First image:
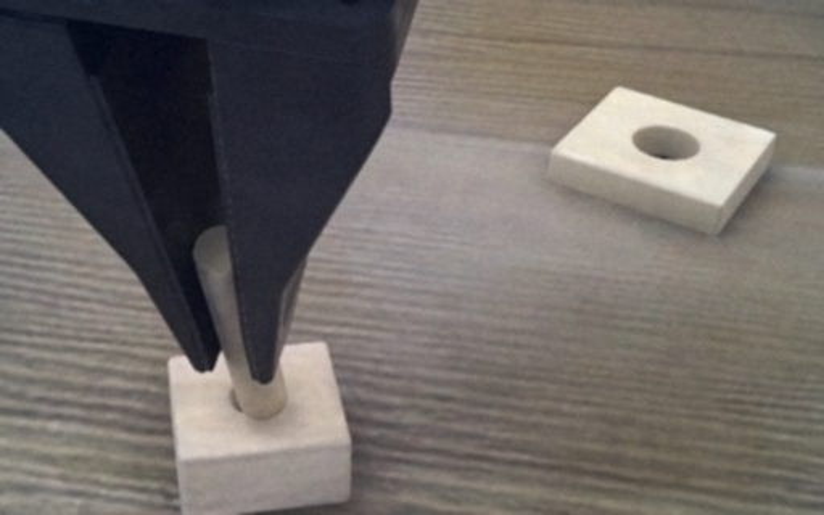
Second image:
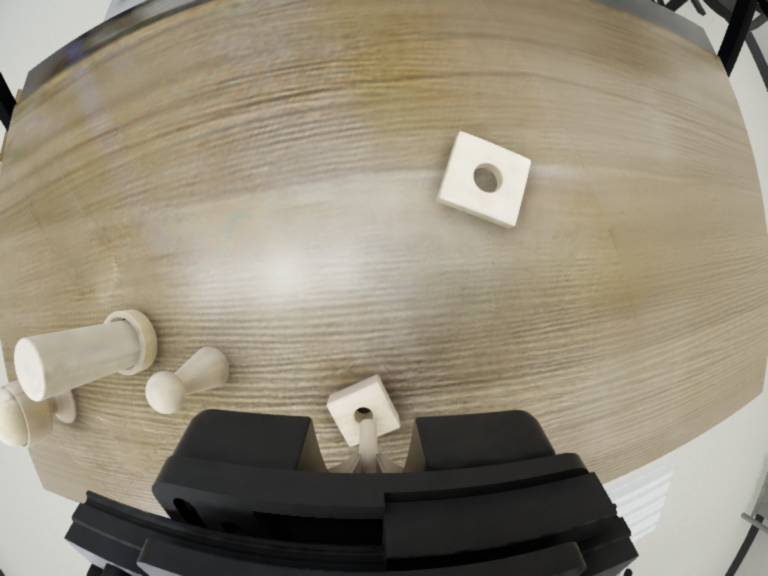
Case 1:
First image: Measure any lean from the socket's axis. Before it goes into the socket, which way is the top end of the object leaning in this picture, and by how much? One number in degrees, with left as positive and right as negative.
7°
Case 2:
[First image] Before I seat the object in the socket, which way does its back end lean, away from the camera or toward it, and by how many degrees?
Toward the camera, by 20 degrees.
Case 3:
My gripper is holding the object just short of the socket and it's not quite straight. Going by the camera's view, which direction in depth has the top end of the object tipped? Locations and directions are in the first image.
Toward the camera
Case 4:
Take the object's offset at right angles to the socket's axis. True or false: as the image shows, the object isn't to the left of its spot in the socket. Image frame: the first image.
True
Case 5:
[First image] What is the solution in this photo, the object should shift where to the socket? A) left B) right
A
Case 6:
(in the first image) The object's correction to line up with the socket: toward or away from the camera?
Away
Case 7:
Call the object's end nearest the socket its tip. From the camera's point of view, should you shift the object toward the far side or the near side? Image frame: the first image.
The far side
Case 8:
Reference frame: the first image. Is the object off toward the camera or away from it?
toward
